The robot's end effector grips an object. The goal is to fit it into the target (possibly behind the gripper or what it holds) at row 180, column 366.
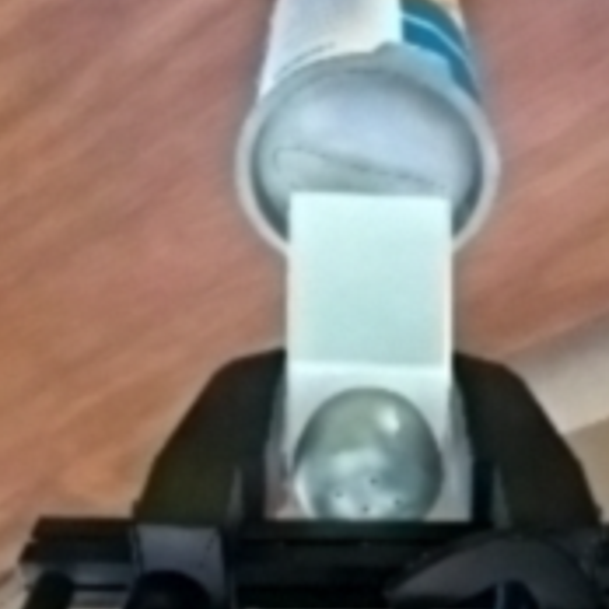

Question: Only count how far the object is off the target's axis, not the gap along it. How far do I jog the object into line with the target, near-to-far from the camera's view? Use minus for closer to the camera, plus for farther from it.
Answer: -3.0 mm
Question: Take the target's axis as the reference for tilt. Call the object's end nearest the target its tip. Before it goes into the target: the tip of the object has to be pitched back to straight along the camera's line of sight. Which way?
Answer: Toward the lens
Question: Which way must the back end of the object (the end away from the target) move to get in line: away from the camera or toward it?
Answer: Away from the camera
